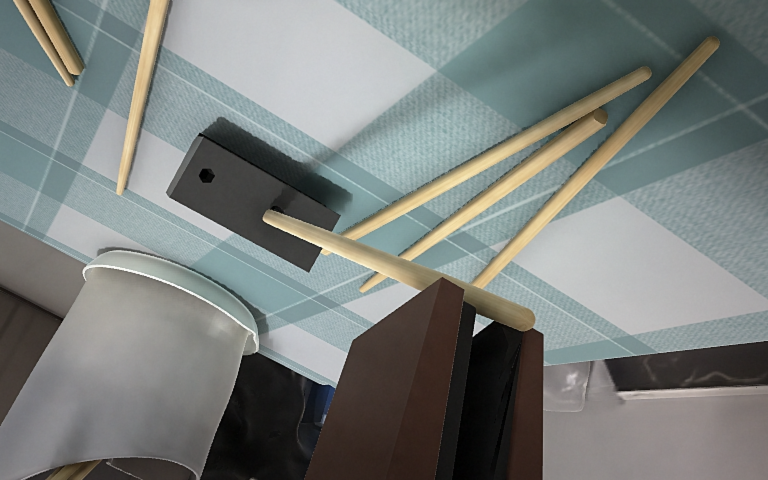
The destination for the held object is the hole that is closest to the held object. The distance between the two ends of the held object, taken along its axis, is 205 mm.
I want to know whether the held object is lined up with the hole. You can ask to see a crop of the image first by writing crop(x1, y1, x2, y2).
crop(210, 150, 310, 250)
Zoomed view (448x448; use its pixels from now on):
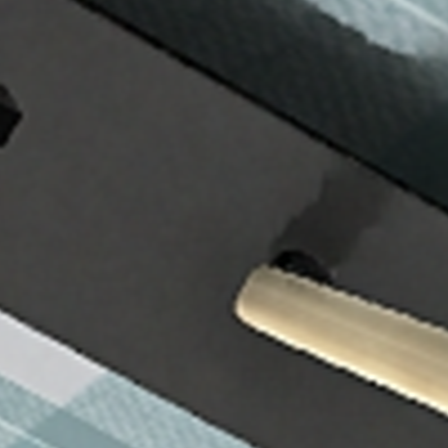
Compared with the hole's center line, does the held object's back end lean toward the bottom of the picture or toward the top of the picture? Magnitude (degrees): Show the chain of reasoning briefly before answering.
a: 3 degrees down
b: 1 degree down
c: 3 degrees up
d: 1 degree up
Leading end at (269, 300)
50 mm back along its center line: (394, 350)
If it were straight, that would be at (387, 369)
The difference has a component of 18.2 px toward the top of the picture
At about 13.91 px/mm, that's 18.2 / 13.91 = 1.3 mm
Its back end leans asin(1.3 / 50) = 1° that way, so its leading end points toward the bottom of the picture
Final answer: d
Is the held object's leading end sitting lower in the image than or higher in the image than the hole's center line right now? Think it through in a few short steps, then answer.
Leading end at (269, 300), hole at (297, 288)
Gap along the axis ≈ 2.8 mm
Pushed straight in, it lands at (263, 297)
Its miss has a component of 7.0 px toward the bottom of the picture
Scale that way ≈ 11.71 px/mm
Offset = 7.0 / 11.71 = 0.6 mm
Final answer: lower
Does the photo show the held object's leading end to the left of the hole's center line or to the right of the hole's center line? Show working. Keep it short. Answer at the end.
Leading end at (269, 300), hole at (297, 288)
Gap along the axis ≈ 2.8 mm
Pushed straight in, it lands at (263, 297)
Its miss has a component of 33.9 px left
Scale that way ≈ 11.7 px/mm
Offset = 33.9 / 11.7 = 2.9 mm
Final answer: left
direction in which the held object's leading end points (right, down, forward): [-0.31, -0.10, 0.95]
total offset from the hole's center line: 3.0 mm
